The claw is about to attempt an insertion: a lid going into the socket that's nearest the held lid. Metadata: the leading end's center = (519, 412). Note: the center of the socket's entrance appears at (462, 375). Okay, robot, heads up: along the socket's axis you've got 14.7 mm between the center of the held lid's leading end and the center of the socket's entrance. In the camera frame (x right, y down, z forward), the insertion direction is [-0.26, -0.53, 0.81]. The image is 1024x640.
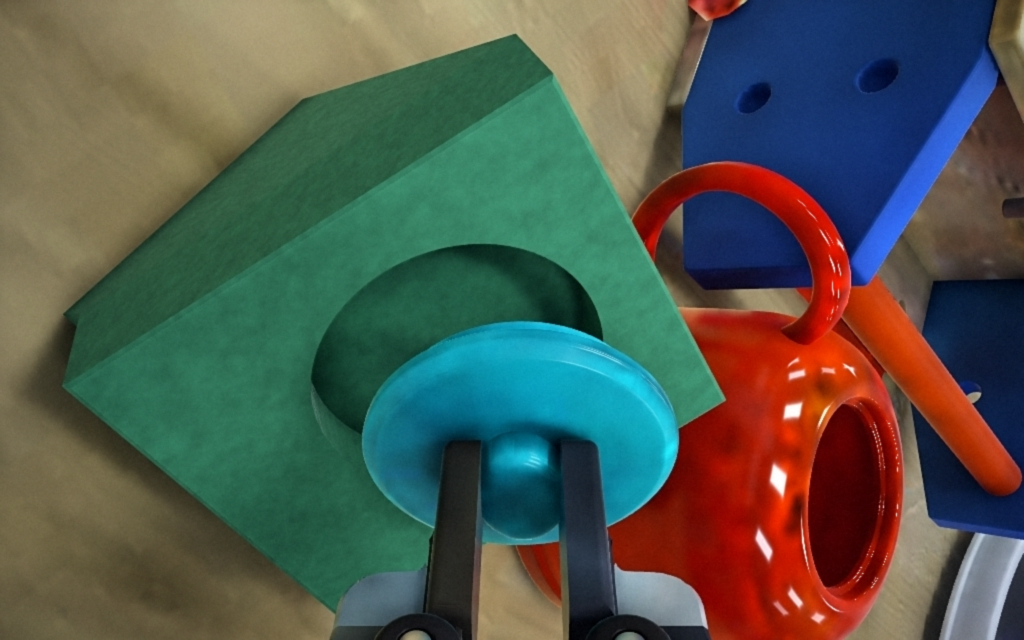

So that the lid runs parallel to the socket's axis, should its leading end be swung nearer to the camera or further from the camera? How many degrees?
4° further

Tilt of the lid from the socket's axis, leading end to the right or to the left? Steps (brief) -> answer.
Leading end at (519, 412)
20 mm back along its center line: (519, 498)
If it were straight, that would be at (549, 483)
The difference has a component of 33.2 px to the left
At about 5.82 px/mm, that's 33.2 / 5.82 = 5.7 mm
Its rear end leans asin(5.7 / 20) = 17° that way, so its leading end points to the right
Answer: Right
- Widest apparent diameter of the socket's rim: 300 px
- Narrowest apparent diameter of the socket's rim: 233 px
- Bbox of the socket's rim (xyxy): [311, 244, 603, 487]
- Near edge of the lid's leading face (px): (481, 320)
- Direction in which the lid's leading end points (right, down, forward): [0.00, -0.67, 0.75]
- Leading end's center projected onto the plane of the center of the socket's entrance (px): (500, 367)
